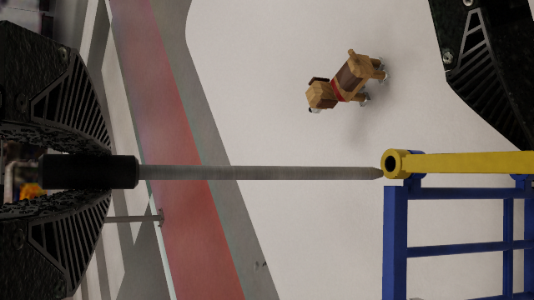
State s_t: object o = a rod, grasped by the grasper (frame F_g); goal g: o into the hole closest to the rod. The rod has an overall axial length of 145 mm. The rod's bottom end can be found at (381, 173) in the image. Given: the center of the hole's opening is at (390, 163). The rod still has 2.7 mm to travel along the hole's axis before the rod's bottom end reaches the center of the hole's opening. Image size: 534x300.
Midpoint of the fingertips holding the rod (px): (94, 171)
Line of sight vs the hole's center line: 49°
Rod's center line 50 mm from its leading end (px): (281, 172)
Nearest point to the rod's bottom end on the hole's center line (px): (385, 163)
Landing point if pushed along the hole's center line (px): (386, 173)
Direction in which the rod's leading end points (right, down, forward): [0.93, 0.02, 0.37]
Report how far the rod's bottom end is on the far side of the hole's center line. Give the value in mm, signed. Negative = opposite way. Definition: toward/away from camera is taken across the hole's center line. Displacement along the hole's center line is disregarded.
2.5
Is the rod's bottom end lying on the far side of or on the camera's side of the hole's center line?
Far side
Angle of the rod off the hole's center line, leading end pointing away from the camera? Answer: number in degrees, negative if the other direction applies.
-7
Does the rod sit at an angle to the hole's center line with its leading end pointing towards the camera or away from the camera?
Towards
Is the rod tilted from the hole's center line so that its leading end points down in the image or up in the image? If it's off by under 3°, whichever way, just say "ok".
ok
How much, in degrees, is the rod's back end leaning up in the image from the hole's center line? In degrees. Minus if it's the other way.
-1
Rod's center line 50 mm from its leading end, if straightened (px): (287, 171)
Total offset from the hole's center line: 5.2 mm
